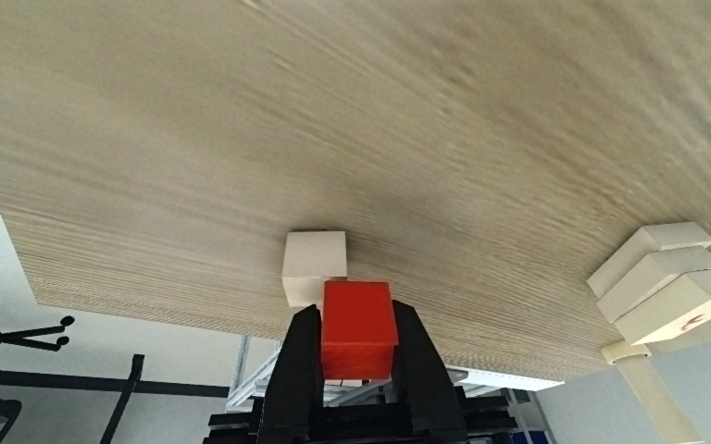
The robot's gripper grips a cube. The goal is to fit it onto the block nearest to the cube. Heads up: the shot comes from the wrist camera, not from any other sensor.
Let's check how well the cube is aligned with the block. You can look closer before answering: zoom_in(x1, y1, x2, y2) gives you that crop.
zoom_in(260, 164, 540, 444)
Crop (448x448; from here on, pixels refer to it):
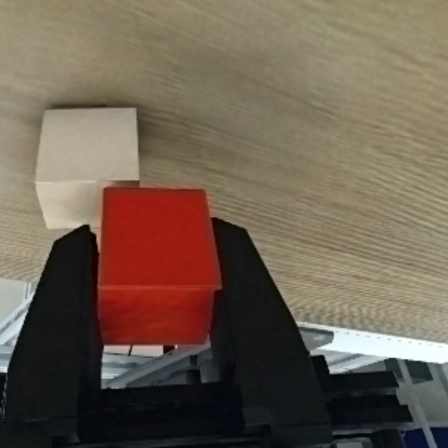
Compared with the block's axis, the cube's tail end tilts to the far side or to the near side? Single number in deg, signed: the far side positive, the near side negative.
-11
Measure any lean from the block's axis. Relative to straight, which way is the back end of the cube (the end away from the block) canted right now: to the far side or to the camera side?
Camera side
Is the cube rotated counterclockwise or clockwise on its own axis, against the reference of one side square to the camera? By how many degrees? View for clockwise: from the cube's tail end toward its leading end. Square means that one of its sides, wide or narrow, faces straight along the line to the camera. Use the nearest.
clockwise, 7°
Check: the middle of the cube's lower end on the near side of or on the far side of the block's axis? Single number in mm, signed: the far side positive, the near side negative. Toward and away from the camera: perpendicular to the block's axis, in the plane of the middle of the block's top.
-1.3
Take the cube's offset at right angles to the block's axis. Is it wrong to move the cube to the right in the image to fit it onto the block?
Yes
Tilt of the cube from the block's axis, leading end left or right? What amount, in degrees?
right, 1°
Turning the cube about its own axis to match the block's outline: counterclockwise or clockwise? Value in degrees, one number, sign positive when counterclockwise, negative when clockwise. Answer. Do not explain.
4
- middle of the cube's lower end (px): (150, 218)
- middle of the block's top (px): (90, 206)
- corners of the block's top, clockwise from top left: (32, 183), (140, 180), (139, 226), (46, 229)
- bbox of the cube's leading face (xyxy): [100, 185, 206, 247]
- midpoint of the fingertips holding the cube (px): (151, 244)
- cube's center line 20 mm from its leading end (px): (153, 280)
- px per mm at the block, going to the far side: 1.6
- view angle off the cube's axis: 52°
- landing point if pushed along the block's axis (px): (149, 203)
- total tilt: 11°
